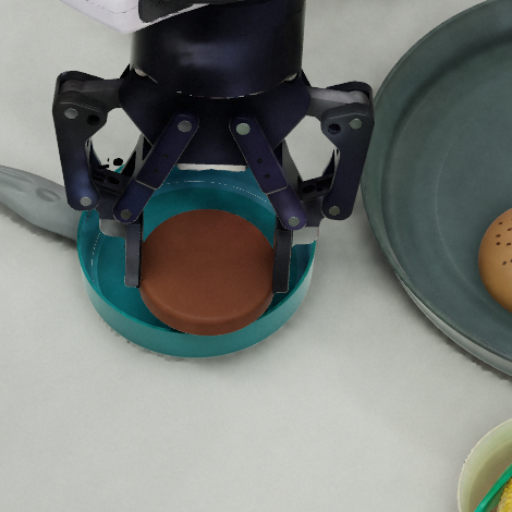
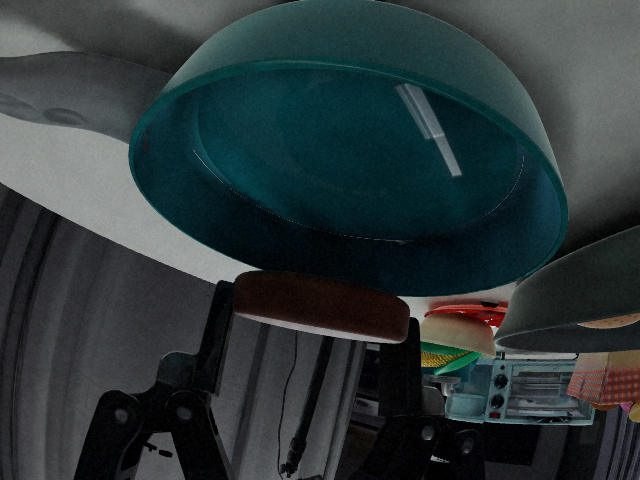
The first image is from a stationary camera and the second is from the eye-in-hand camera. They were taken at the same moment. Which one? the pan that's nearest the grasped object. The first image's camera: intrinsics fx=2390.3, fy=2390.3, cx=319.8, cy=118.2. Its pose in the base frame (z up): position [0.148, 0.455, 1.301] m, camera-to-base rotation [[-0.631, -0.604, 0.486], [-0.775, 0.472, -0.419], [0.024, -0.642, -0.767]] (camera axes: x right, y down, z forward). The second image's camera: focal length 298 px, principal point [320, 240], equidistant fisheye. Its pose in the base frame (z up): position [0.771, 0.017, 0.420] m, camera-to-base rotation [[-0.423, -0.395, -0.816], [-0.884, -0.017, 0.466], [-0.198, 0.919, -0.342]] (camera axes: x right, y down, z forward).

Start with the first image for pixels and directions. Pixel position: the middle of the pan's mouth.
[196, 235]
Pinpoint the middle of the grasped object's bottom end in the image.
[207, 280]
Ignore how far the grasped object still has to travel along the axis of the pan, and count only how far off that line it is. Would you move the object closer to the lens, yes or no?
No
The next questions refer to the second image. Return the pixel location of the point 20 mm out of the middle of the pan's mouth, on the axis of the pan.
[321, 319]
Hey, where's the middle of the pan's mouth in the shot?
[336, 245]
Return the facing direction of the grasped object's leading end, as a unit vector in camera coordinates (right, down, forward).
[0.18, -0.93, 0.34]
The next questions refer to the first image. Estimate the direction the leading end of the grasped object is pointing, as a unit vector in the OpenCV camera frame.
[-0.05, 0.64, 0.77]
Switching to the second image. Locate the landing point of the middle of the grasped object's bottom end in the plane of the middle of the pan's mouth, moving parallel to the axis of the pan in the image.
[328, 274]
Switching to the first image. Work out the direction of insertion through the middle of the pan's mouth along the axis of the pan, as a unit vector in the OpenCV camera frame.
[-0.02, 0.64, 0.77]
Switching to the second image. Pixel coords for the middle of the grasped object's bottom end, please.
[324, 294]
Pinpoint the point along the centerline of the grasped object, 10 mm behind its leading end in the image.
[319, 321]
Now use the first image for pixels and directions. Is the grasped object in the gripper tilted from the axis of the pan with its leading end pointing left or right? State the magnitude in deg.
1.3 deg left
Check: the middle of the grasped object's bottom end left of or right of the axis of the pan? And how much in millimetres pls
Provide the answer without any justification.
5 mm right
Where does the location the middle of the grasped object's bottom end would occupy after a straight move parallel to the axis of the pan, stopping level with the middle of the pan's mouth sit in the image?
[207, 290]
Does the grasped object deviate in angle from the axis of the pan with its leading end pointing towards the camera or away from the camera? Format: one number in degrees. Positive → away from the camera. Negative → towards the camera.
0.3
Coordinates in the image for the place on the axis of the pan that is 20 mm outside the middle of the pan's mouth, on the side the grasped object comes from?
[195, 209]
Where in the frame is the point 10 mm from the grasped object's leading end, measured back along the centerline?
[207, 267]
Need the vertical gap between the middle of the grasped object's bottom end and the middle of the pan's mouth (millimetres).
8
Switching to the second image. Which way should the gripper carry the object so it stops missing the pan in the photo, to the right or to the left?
It should carry it to the right.
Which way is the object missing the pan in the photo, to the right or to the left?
It's missing it to the left.
